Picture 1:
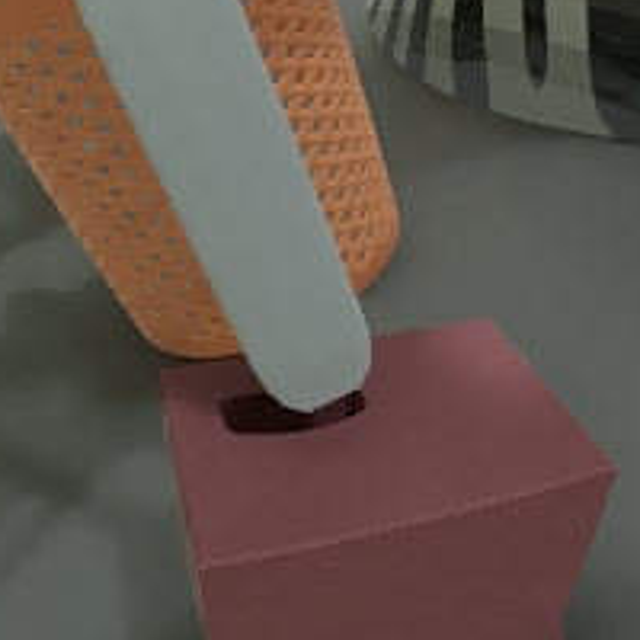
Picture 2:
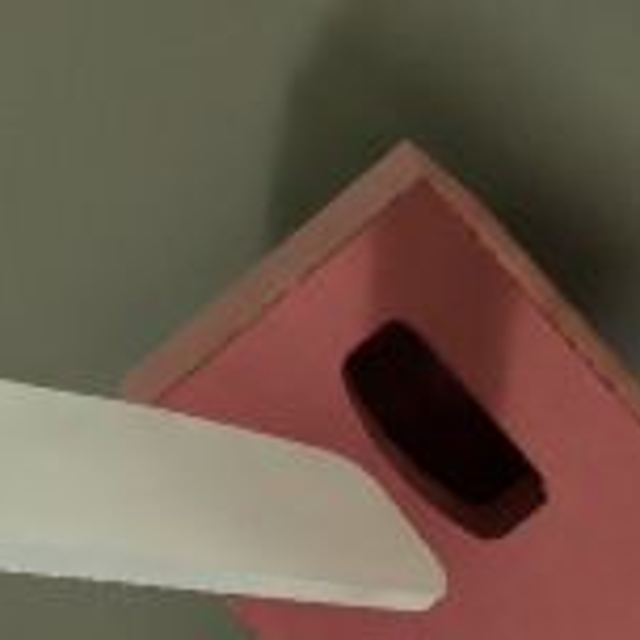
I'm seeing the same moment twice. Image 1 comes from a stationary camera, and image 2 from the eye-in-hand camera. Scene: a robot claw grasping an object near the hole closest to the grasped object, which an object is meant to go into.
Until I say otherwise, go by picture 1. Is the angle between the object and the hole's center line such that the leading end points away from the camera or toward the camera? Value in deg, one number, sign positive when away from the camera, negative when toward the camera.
7
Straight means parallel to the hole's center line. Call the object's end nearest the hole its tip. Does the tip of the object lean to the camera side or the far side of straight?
It leans to the far side, by 7°.
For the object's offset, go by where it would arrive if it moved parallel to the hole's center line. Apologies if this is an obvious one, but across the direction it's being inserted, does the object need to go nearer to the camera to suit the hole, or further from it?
further
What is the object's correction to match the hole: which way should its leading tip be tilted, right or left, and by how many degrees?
Left, 19 degrees
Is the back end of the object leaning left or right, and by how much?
Left, 19°
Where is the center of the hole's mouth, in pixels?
[295, 409]
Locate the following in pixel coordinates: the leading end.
[330, 393]
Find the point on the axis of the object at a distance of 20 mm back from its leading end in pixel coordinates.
[259, 231]
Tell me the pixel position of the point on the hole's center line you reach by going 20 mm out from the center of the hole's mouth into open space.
[294, 246]
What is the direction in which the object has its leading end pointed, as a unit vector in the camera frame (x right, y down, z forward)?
[0.33, 0.77, 0.55]
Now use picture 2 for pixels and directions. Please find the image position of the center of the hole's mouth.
[435, 436]
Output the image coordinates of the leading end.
[395, 533]
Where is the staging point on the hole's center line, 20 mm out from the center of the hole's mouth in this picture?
[452, 501]
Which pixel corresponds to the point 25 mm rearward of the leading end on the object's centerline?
[309, 518]
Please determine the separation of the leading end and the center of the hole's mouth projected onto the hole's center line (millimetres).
6 mm
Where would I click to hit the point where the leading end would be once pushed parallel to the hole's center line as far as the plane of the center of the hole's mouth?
[392, 511]
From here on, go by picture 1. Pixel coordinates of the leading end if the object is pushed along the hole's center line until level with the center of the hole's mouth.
[328, 439]
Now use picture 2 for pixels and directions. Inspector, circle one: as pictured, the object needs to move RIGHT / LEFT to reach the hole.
Right
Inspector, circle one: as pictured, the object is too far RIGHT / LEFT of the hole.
Left
